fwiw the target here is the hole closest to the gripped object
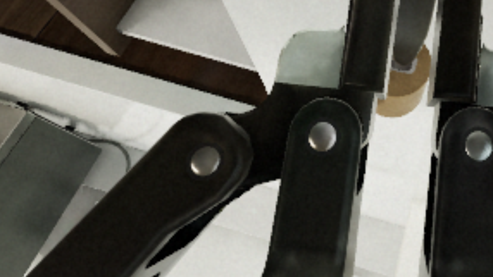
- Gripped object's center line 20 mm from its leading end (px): (406, 39)
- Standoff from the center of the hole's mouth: 2 mm
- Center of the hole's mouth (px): (396, 61)
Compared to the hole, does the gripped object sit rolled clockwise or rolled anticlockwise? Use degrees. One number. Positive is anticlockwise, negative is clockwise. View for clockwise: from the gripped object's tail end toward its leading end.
18
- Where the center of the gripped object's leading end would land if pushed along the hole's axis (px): (403, 63)
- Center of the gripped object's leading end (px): (403, 61)
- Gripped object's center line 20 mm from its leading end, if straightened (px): (408, 38)
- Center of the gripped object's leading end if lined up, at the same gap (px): (396, 60)
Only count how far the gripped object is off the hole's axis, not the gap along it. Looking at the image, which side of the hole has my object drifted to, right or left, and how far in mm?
Right, 3 mm
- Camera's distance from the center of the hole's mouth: 17.2 cm
